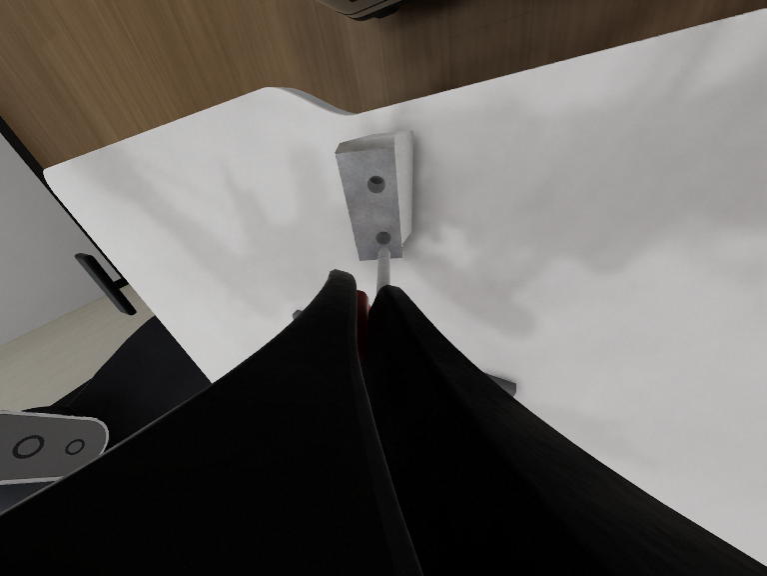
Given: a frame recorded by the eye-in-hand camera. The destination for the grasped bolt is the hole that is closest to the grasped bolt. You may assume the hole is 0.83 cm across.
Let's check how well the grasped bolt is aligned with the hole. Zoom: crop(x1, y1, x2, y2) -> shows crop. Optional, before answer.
crop(320, 210, 420, 310)
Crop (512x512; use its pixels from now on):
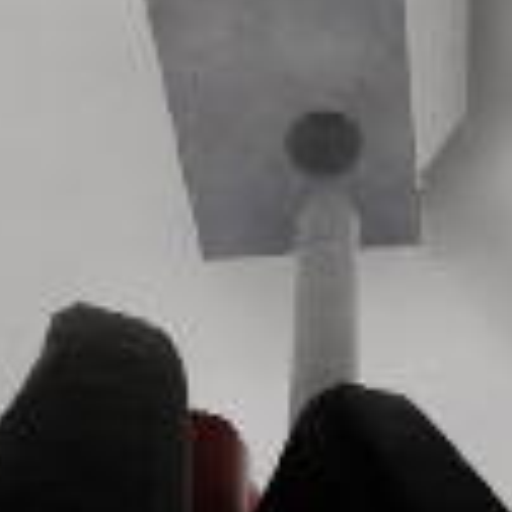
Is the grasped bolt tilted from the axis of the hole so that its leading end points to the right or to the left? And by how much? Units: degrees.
0.3° left
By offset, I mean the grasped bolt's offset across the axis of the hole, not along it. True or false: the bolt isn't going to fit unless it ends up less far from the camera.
False
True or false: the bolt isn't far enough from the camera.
True
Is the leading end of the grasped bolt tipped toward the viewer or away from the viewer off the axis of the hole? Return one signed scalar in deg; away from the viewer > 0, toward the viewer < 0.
-5.1
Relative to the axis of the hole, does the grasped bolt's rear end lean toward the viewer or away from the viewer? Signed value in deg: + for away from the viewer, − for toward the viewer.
5.1
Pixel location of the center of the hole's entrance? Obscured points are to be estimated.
(324, 144)
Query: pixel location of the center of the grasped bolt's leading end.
(329, 196)
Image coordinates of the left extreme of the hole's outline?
(285, 142)
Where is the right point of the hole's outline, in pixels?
(363, 145)
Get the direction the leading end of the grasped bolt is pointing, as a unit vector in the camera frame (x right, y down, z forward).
[0.02, -0.77, 0.64]
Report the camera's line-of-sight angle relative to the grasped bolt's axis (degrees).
41.3
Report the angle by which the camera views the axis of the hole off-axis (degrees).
34.1
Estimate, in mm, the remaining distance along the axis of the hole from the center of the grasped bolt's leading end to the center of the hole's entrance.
11.9 mm
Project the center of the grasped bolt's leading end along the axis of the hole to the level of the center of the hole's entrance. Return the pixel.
(331, 128)
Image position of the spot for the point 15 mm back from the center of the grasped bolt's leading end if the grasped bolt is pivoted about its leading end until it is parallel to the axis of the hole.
(325, 295)
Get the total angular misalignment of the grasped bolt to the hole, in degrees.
5.1
